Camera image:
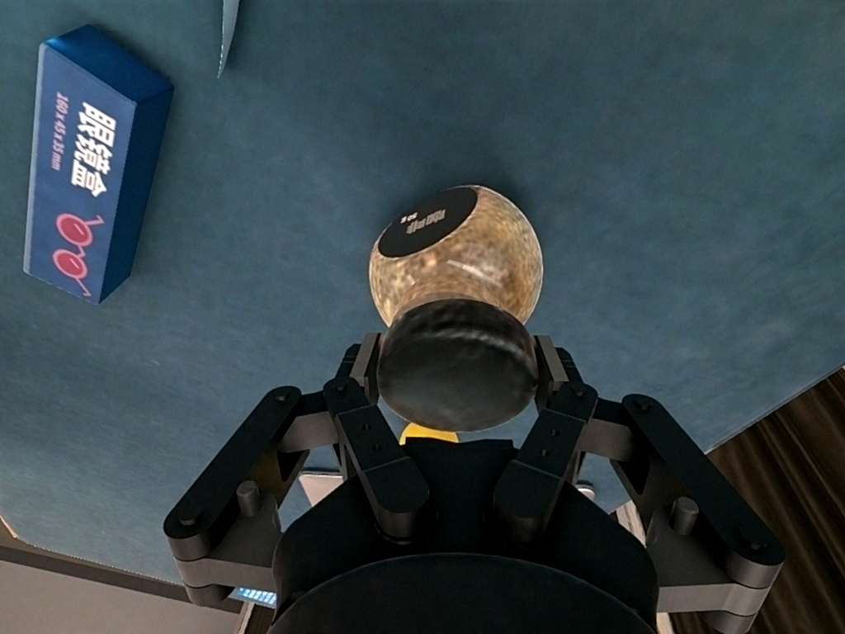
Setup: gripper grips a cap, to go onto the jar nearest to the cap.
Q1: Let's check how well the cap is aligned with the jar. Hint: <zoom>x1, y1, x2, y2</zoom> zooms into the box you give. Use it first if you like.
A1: <zoom>330, 210, 580, 460</zoom>
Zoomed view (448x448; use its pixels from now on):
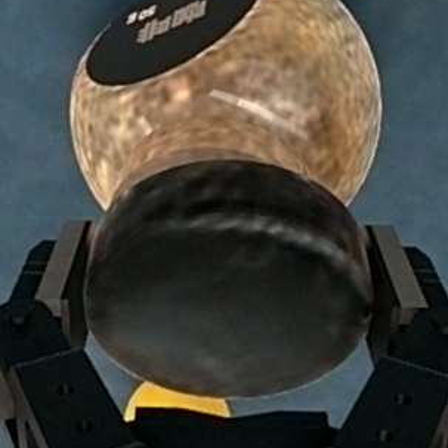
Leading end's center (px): (226, 264)
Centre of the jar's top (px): (211, 231)
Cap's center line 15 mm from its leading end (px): (226, 313)
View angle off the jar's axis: 43 degrees
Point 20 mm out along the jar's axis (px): (206, 289)
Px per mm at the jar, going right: 3.9
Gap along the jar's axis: 15.6 mm
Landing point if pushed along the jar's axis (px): (229, 220)
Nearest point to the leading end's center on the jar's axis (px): (207, 275)
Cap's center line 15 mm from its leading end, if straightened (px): (222, 312)
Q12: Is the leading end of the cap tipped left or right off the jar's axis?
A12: Left
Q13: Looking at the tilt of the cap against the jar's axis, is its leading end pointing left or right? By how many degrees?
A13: Left, 3 degrees
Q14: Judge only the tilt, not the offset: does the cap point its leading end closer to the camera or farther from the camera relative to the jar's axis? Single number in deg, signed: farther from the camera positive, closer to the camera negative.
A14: -1
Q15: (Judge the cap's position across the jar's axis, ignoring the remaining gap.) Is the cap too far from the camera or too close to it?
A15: Too close to the camera, by 4.4 mm.
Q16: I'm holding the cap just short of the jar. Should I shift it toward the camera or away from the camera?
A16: I should shift it away from the camera.
